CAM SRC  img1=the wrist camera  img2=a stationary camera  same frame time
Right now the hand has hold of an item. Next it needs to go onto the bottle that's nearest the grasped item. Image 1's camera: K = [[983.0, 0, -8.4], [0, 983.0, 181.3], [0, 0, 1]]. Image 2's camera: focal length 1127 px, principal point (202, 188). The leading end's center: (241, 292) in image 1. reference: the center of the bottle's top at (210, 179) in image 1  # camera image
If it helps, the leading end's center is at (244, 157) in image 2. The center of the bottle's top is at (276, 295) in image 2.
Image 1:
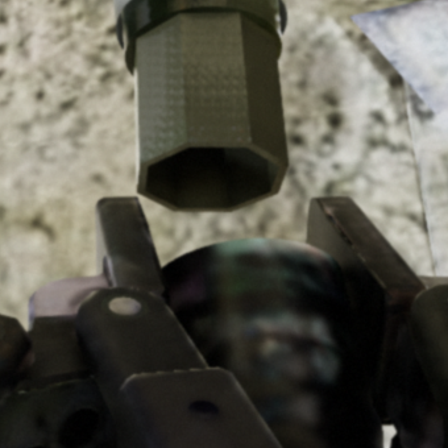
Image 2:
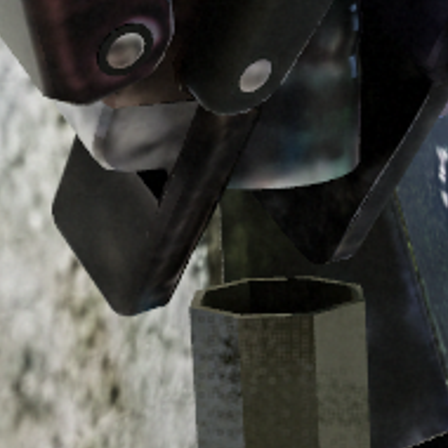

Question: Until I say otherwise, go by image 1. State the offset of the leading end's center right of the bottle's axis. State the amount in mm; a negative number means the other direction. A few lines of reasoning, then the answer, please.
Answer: Leading end at (241, 292), bottle at (210, 179)
Gap along the axis ≈ 19.9 mm
Pushed straight on, it lands at (233, 182)
Its miss has a component of 22.6 px right
Scale that way ≈ 6.15 px/mm
Offset = 22.6 / 6.15 = 3.7 mm
=> 3.7

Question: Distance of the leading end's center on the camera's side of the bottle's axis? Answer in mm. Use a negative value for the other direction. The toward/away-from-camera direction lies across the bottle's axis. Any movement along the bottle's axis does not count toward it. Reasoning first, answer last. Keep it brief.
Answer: Image 1: leading end at (241, 292), bottle at (210, 179)
Image 2: leading end at (244, 157), bottle at (276, 295)
Let g be the gap along the axis, d the offset away from image 1's camera, and s the offset to the right in image 1
s ≈ 3.7 mm
In image 1 it looks 18.1 mm out along the axis: 0.88 g + 0.48 d - 0.01 s = 18.1
In image 2 it looks -3.4 mm across the axis (right is positive): -0.79 d - 0.61 s = -3.4
Solving: g = 19.8 mm, d = 1.4 mm
=> -1.4

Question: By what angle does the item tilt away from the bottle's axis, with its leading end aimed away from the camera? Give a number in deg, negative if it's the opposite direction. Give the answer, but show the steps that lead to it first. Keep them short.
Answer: If it were straight, the item would be seen about 68° from end-on
It's seen about 60° from end-on
Its back end leans 68 - 60 = 8° closer to the camera, so its leading end points farther from the camera
=> 8

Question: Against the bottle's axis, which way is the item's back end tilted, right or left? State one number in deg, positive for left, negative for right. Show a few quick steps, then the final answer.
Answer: Leading end at (241, 292)
20 mm back along its center line: (263, 411)
If it were straight, that would be at (251, 418)
The difference has a component of 11.7 px right
At about 7.05 px/mm, that's 11.7 / 7.05 = 1.7 mm
Its back end leans asin(1.7 / 20) = 5° that way, so its leading end points left
=> -5
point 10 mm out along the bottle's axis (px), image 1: (214, 233)
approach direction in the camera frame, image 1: [0.05, -0.88, 0.48]
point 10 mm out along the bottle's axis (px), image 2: (273, 225)
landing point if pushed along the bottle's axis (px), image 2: (252, 300)
